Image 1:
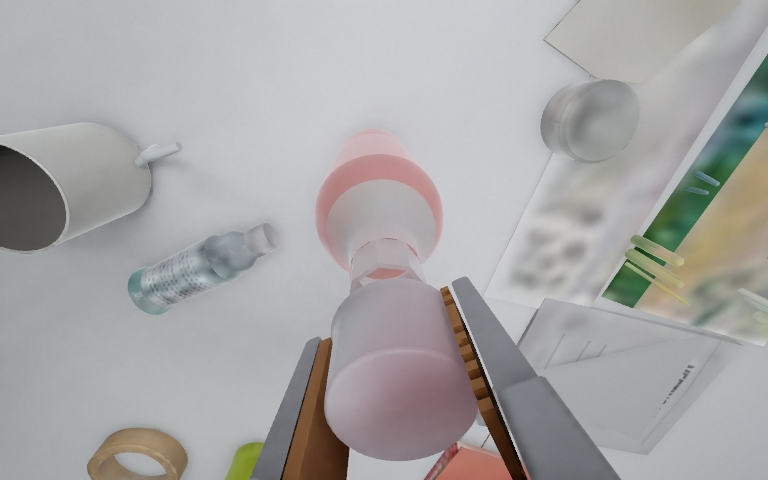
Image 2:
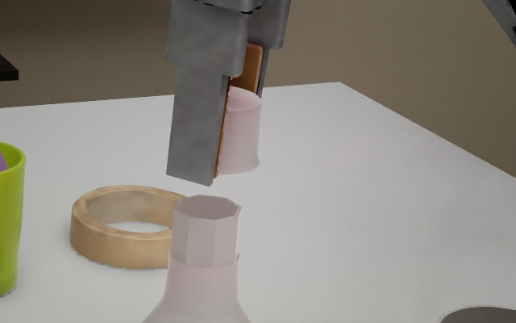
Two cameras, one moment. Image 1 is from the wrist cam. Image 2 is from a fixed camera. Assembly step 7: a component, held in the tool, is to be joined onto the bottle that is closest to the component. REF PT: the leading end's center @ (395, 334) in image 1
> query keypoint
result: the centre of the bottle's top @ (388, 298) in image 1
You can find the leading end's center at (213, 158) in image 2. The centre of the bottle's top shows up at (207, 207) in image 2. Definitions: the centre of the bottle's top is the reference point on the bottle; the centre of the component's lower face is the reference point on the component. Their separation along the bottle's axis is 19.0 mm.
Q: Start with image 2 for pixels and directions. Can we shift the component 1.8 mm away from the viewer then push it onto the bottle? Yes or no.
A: Yes. It's already straight, so go ahead.
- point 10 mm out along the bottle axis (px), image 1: (390, 318)
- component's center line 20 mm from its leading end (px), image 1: (402, 401)
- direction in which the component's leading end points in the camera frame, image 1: [-0.03, -0.40, 0.92]
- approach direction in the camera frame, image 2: [-0.08, 0.94, 0.34]
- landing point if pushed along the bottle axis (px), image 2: (210, 209)
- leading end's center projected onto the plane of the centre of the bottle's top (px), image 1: (390, 293)

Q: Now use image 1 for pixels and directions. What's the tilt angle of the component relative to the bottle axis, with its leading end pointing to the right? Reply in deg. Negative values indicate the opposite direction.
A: 1

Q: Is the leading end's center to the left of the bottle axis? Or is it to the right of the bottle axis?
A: right

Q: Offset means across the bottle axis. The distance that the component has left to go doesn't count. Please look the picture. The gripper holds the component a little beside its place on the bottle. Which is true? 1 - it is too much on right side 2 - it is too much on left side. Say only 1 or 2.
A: 1
